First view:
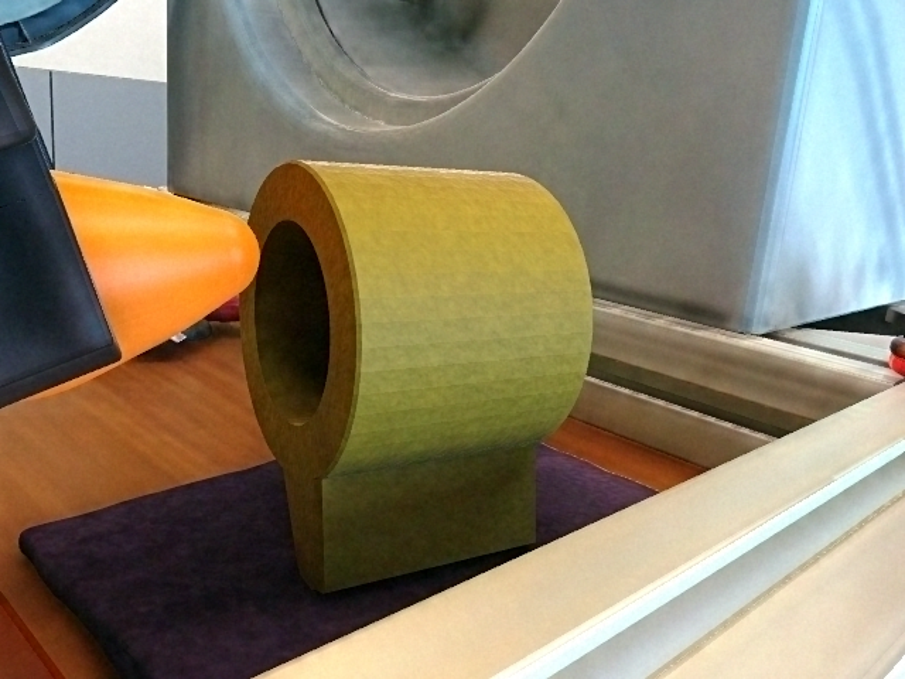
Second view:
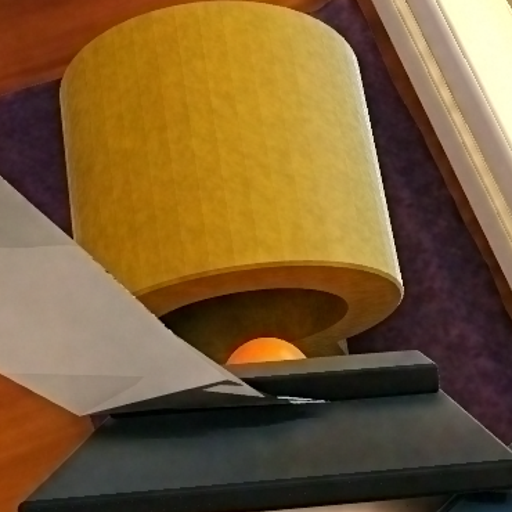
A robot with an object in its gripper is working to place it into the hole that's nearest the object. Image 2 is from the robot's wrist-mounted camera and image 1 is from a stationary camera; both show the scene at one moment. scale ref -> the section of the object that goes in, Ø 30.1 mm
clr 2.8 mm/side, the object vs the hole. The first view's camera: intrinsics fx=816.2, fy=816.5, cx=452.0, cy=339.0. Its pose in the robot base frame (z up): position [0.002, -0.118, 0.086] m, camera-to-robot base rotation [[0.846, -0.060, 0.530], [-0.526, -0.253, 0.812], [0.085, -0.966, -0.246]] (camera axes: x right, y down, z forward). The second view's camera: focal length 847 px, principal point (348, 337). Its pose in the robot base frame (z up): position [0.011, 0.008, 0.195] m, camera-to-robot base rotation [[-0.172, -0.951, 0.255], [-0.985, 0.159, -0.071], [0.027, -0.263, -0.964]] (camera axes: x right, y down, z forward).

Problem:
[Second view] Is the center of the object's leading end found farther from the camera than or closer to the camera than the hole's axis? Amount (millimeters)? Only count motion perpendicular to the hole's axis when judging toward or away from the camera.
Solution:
closer, 13.8 mm
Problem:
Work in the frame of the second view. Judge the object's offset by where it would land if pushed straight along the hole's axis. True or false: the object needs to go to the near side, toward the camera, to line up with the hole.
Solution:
False
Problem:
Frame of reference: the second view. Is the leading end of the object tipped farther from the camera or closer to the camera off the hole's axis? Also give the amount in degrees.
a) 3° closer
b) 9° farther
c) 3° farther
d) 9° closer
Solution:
d
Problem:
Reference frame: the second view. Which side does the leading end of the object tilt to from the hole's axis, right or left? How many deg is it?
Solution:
right, 1°
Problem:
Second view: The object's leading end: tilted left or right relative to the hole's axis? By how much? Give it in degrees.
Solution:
right, 1°
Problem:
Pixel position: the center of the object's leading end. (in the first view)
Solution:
(257, 247)
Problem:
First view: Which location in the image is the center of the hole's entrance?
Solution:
(288, 323)
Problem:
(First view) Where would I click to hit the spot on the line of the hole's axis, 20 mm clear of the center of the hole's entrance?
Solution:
(170, 329)
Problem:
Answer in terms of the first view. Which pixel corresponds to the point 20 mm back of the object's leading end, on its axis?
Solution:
(129, 268)
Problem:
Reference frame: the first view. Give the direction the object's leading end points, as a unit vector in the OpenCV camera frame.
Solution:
[0.86, -0.21, 0.46]
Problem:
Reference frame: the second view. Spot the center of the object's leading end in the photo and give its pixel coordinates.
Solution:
(261, 338)
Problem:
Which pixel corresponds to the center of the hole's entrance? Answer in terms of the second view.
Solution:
(248, 324)
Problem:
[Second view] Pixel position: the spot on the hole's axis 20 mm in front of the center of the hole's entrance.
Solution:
(265, 435)
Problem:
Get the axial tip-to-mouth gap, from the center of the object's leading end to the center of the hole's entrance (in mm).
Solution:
6.8 mm
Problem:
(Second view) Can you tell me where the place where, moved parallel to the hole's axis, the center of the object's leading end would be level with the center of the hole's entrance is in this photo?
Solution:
(255, 298)
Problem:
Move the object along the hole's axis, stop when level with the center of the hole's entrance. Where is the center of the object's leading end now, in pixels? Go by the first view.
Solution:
(296, 247)
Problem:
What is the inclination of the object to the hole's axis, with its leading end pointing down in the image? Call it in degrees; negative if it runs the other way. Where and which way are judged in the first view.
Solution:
-9
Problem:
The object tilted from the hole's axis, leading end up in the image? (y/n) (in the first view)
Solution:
yes
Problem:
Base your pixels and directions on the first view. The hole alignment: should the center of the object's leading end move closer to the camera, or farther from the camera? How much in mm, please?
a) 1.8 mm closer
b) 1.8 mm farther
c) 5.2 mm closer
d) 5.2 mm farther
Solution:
d
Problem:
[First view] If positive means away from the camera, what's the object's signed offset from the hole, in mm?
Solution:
-5.2 mm
